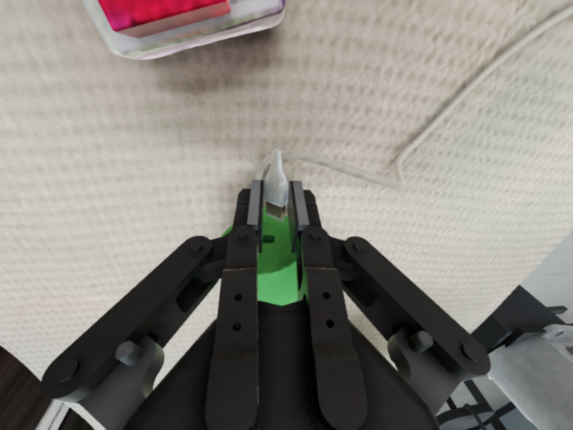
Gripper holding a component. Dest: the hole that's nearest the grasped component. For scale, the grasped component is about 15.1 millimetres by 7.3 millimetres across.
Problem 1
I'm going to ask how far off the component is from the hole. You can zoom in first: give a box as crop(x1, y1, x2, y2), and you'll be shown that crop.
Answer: crop(200, 110, 370, 280)
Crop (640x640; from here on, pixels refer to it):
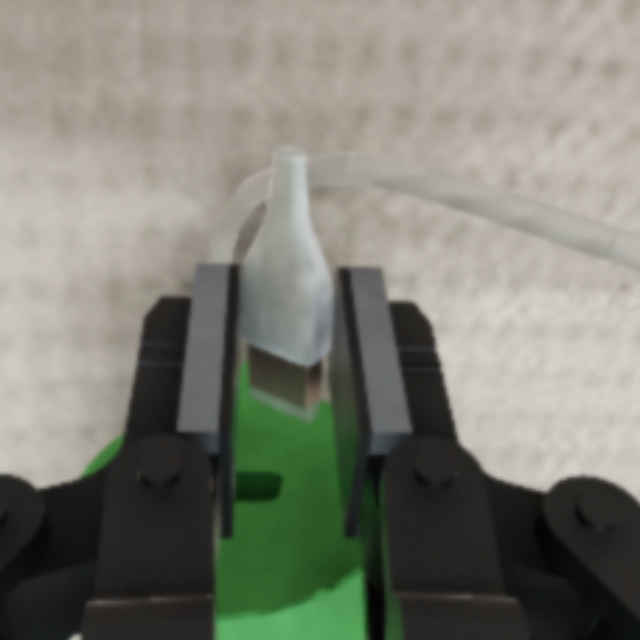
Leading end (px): [283, 406]
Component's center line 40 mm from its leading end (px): [288, 179]
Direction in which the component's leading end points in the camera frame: [-0.05, 0.82, 0.57]
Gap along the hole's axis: 15 mm
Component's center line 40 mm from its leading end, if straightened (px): [260, 179]
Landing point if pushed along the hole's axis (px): [290, 474]
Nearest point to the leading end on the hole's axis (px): [227, 418]
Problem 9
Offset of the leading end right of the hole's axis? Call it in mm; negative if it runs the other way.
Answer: 10
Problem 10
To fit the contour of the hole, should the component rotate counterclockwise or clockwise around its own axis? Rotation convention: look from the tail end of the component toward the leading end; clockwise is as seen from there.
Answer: Counterclockwise
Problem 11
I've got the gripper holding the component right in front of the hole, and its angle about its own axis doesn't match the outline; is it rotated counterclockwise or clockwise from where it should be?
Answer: It's rotated 29° clockwise from where it should be.
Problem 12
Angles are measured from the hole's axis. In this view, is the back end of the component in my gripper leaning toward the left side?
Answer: No
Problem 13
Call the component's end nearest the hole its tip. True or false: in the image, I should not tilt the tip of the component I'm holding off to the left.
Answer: True
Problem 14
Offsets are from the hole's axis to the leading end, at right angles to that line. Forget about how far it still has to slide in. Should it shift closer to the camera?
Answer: Yes
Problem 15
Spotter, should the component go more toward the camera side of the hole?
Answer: Yes
